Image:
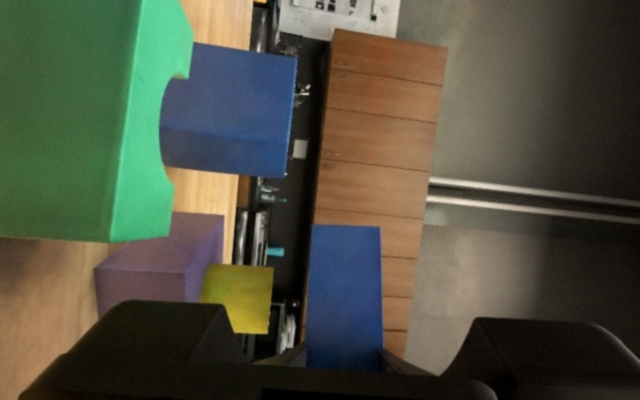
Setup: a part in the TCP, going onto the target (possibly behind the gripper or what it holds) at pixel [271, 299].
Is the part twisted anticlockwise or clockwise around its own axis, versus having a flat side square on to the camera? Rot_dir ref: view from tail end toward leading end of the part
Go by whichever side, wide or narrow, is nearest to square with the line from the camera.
clockwise

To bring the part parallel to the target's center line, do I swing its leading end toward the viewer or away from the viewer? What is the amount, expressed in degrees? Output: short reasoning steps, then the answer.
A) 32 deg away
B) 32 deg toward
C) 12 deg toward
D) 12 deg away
Leading end at (313, 301)
30 mm back along its center line: (363, 303)
If it were straight, that would be at (361, 304)
The difference has a component of 2.9 px toward the viewer
At about 0.46 px/mm, that's 2.9 / 0.46 = 6.3 mm
Its tail end leans asin(6.3 / 30) = 12° that way, so its leading end points away from the viewer
So: C

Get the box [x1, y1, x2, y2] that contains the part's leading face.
[300, 222, 320, 389]

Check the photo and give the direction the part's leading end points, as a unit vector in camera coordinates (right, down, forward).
[-1.00, -0.02, 0.08]

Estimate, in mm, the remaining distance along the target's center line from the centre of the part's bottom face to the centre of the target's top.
25.3 mm

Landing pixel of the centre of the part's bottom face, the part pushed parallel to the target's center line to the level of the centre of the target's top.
(271, 299)

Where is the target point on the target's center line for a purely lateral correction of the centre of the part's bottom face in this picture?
(312, 301)

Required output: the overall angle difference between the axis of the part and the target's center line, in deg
12
